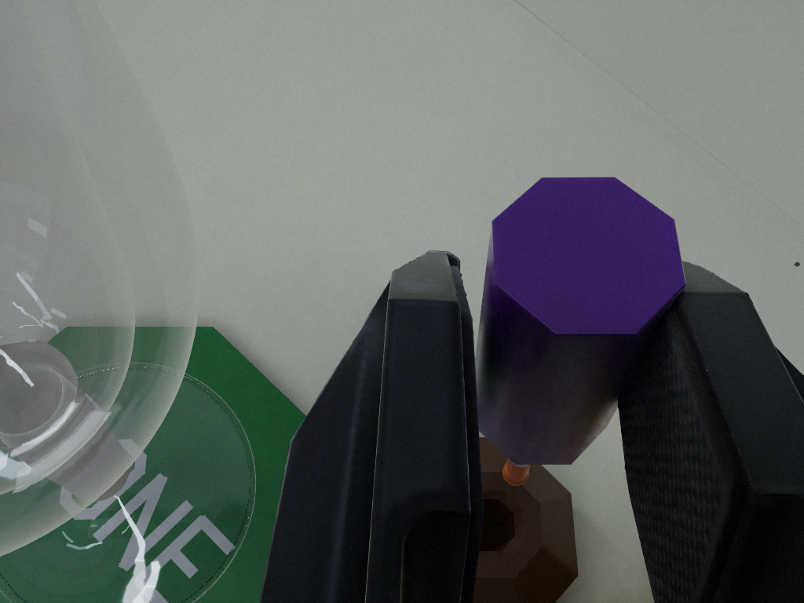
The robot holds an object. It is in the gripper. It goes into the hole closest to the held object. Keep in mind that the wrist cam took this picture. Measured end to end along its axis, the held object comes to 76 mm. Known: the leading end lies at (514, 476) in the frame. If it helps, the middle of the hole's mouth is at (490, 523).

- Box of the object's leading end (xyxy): [502, 464, 526, 487]
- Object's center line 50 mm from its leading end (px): (551, 361)
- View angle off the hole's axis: 15°
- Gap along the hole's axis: 32 mm
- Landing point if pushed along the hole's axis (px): (480, 509)
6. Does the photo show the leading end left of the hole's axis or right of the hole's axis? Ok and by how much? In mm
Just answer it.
Left, 2 mm
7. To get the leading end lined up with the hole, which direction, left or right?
Right
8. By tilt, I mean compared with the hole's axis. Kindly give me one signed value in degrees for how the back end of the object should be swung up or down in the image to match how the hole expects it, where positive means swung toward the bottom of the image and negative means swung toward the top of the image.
+4°
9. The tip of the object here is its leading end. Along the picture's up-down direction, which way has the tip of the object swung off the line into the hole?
Downward
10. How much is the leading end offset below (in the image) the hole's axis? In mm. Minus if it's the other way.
-3
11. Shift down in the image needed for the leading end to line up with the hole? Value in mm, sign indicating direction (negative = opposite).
3
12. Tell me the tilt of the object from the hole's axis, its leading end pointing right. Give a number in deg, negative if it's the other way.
8
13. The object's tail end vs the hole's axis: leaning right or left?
Left
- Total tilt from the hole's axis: 8°
